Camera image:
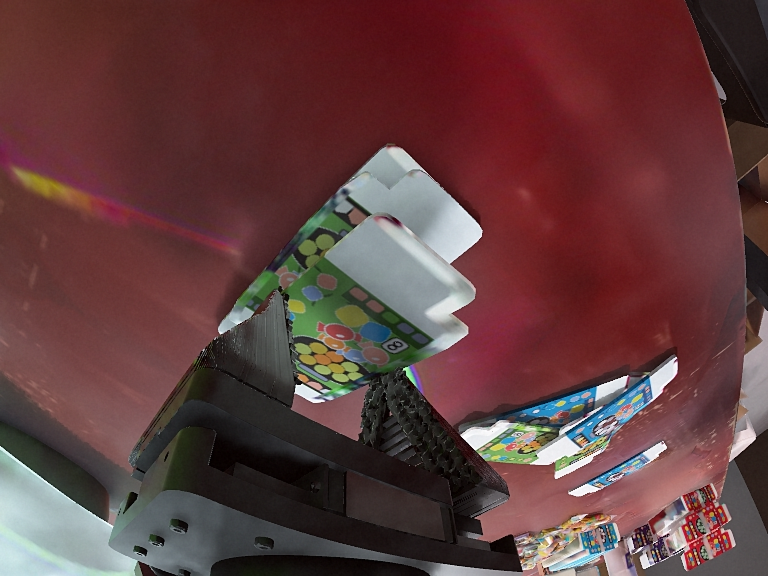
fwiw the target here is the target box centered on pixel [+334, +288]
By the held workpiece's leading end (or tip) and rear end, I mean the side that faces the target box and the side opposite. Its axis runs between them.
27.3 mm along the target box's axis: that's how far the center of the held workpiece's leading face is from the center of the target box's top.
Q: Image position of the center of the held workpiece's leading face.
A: (329, 341)

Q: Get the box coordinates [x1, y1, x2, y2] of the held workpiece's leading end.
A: [217, 221, 471, 398]

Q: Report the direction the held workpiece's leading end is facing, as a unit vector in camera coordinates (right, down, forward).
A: [0.14, -0.71, 0.69]

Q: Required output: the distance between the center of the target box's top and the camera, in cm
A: 18.2 cm

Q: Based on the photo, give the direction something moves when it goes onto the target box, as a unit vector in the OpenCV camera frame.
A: [-0.07, -0.63, 0.77]

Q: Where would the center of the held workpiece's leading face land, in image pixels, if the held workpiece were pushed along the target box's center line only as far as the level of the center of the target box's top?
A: (331, 299)

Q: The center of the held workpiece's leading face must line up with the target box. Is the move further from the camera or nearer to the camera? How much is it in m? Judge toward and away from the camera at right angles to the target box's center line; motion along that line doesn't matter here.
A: 0.0064 m nearer

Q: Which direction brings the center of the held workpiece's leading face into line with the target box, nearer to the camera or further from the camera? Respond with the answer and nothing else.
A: Nearer

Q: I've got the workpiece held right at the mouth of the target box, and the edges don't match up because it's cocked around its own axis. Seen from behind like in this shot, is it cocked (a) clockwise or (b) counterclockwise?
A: b

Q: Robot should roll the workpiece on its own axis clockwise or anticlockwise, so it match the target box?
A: clockwise

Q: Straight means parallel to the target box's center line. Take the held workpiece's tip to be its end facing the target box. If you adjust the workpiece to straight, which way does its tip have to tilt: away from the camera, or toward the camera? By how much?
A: Away from the camera, 8 degrees

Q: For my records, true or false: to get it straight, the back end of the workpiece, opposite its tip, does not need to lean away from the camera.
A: True

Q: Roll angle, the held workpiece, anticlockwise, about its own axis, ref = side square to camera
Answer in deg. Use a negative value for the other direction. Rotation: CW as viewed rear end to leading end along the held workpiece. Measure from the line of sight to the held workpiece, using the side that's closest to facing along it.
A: -27

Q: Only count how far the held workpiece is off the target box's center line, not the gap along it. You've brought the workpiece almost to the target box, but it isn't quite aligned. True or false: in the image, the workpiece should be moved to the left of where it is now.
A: False

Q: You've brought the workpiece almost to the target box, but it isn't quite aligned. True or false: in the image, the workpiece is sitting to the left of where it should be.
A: True

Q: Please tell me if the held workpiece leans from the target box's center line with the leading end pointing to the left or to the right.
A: Right

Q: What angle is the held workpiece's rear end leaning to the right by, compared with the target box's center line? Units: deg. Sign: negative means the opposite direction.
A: -11

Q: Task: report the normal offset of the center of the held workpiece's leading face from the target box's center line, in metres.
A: 0.0065
